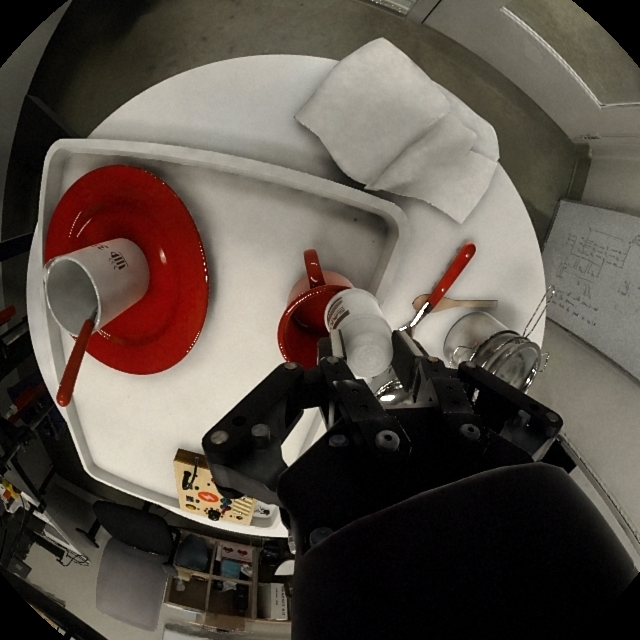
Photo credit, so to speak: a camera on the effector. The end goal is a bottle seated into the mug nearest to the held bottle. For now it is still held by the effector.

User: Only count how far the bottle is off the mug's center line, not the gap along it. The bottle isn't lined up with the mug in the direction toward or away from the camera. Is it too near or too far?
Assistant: Too near
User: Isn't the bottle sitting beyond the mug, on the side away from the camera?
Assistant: No
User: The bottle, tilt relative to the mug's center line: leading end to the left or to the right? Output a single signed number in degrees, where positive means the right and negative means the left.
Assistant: 1
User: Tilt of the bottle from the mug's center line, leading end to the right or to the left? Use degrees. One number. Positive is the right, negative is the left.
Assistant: 1
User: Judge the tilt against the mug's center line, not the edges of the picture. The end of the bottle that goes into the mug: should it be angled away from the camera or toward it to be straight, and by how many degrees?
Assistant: Toward the camera, 3°
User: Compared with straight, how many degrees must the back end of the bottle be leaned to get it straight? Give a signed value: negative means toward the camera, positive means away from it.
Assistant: +3°
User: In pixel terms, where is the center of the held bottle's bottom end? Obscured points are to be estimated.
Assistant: [353, 316]
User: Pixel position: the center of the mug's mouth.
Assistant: [331, 338]
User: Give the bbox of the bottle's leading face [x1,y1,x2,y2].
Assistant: [324, 288, 381, 342]
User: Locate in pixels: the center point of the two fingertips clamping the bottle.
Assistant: [365, 344]
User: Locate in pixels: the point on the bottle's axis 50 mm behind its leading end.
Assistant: [364, 343]
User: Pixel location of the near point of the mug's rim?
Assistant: [317, 294]
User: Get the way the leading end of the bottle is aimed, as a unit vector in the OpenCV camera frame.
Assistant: [-0.03, -0.35, 0.93]
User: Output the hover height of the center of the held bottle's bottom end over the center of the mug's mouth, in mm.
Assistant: 8.8 mm
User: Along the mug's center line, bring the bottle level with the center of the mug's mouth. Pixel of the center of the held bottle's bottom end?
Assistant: [351, 312]
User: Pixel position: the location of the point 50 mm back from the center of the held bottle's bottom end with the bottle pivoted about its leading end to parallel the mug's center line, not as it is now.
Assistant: [366, 347]
